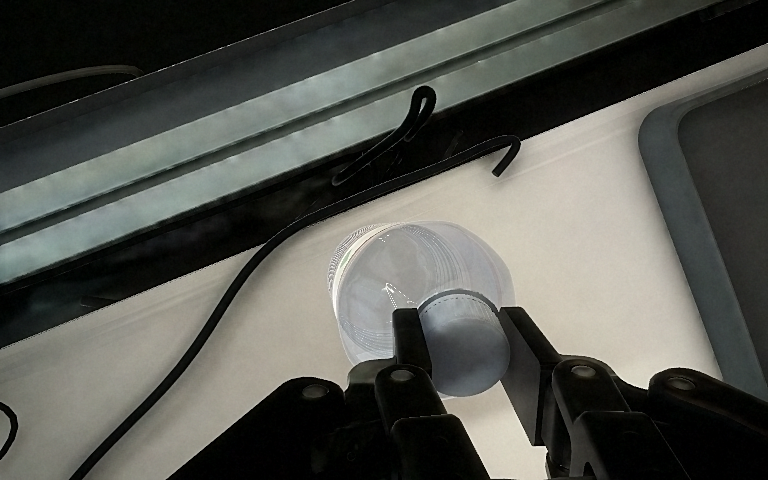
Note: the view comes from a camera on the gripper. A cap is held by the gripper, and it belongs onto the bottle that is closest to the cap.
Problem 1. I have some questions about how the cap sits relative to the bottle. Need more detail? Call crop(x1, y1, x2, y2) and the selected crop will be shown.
crop(360, 230, 530, 400)
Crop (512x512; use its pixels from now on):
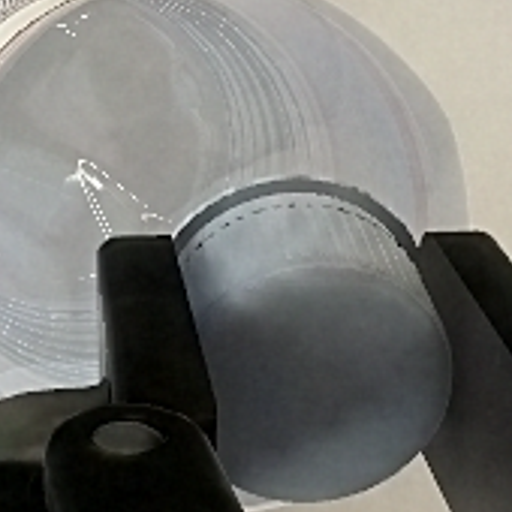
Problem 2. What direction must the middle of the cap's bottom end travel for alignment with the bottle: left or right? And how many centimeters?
left, 0.01 cm
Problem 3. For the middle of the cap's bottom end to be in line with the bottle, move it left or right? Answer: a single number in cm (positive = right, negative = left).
-0.01
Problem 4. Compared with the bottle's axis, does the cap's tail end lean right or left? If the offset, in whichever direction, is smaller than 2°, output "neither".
left
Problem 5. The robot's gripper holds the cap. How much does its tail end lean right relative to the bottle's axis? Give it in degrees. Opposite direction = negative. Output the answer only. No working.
-4
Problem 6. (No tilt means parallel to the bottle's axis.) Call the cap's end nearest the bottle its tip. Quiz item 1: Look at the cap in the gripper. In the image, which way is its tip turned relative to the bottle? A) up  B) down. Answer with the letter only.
A
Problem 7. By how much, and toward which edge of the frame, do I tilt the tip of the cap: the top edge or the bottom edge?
20° toward the bottom edge
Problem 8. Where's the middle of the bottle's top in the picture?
(271,290)
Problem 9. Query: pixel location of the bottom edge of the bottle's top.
(270,407)
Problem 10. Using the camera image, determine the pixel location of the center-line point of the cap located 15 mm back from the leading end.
(312,381)
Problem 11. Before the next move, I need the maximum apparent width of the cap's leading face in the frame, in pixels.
281 px
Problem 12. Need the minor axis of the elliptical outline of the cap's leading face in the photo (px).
243 px
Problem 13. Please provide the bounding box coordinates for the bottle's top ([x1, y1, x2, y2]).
[157, 174, 384, 405]
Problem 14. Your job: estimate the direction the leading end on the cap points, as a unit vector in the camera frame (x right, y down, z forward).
[-0.04, -0.36, 0.93]
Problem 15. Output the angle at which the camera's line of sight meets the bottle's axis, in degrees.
17°
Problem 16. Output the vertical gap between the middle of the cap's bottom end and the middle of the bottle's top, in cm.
0.57 cm
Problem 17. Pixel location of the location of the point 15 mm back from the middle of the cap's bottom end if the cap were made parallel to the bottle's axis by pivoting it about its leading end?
(326,327)
